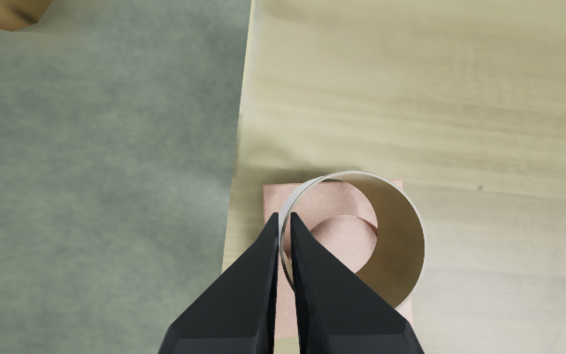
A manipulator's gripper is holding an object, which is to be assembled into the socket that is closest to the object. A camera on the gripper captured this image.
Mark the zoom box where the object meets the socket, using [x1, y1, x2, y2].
[140, 64, 430, 354]
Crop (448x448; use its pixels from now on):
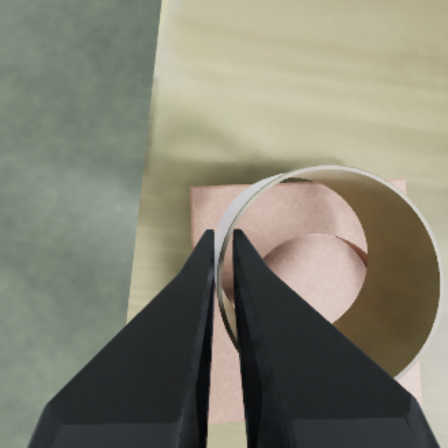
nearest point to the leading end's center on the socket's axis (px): [329, 320]
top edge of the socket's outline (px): [316, 233]
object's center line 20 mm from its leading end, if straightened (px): [305, 263]
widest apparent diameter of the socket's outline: 153 px
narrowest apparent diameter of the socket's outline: 145 px
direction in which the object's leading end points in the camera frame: [-0.06, 0.08, 1.00]

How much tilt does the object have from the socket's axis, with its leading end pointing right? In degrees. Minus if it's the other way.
0
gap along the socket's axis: 15.7 mm
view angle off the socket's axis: 27 degrees

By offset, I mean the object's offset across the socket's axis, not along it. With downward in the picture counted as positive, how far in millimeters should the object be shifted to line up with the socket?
+32.2 mm

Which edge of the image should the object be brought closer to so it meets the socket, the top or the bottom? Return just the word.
bottom
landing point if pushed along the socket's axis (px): [284, 249]
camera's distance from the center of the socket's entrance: 19.0 cm
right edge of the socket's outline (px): [390, 307]
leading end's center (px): [292, 254]
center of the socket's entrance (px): [318, 308]
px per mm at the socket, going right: 1.8

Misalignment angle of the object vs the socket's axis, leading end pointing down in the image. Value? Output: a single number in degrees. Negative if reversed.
1
